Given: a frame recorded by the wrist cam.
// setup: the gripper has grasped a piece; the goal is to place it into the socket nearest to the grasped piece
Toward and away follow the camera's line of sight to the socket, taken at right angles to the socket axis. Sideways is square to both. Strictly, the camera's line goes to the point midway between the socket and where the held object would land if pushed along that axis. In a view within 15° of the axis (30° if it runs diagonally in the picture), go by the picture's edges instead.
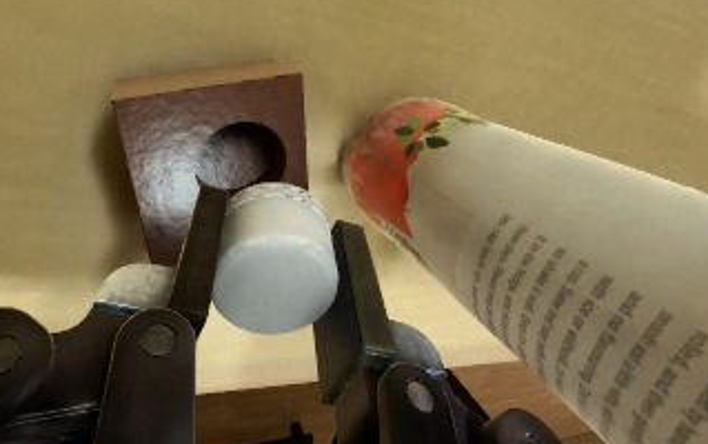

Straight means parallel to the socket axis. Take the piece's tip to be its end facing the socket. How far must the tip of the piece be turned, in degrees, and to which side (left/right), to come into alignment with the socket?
15 degrees, left
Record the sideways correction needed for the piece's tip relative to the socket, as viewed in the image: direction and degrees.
Left, 15°
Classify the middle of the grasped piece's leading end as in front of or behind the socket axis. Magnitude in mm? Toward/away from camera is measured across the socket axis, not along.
Behind, 5.4 mm
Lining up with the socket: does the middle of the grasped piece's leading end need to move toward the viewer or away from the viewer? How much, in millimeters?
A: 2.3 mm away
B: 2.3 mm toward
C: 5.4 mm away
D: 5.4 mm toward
D
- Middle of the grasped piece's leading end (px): x=271, y=230
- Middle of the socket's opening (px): x=242, y=165
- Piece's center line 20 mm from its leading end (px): x=274, y=281
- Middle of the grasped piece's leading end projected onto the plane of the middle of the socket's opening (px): x=243, y=181
